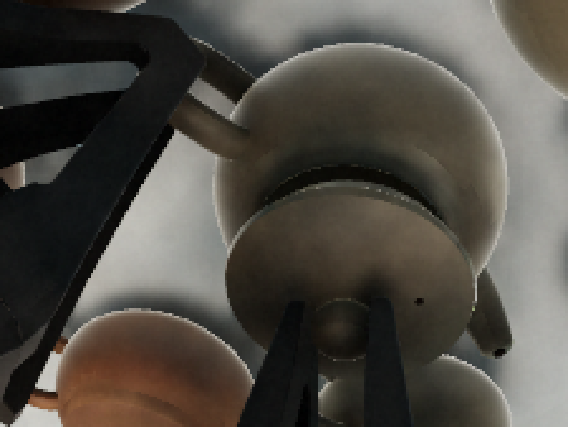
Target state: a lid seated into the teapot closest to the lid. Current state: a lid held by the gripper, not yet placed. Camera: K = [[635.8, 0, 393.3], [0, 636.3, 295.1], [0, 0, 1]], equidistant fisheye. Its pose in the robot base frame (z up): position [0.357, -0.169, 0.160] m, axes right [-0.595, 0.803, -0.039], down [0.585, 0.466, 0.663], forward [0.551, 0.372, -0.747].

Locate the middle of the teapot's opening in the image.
[350, 252]
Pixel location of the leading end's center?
[353, 264]
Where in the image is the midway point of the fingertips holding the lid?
[342, 310]
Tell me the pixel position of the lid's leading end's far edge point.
[342, 333]
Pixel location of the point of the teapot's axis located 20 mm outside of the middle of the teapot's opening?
[341, 312]
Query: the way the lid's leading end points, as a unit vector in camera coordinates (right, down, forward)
[0.04, -0.68, 0.73]
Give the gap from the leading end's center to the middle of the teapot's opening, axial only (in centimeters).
0.9 cm
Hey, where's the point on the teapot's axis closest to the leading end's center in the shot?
[346, 277]
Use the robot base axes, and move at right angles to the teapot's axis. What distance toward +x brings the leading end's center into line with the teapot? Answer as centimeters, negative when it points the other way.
+0.4
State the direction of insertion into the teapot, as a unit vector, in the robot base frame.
[0.00, 0.00, -1.00]
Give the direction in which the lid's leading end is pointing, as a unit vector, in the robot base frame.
[-0.02, -0.01, -1.00]
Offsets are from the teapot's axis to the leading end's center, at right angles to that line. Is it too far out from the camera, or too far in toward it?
Too far in toward the camera, 4 mm.
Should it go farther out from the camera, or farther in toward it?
Farther out from the camera, 4 mm.
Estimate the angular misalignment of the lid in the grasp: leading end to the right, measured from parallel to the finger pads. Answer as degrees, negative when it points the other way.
0
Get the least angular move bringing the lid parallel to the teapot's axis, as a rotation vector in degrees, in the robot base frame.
[1, -1, 0]
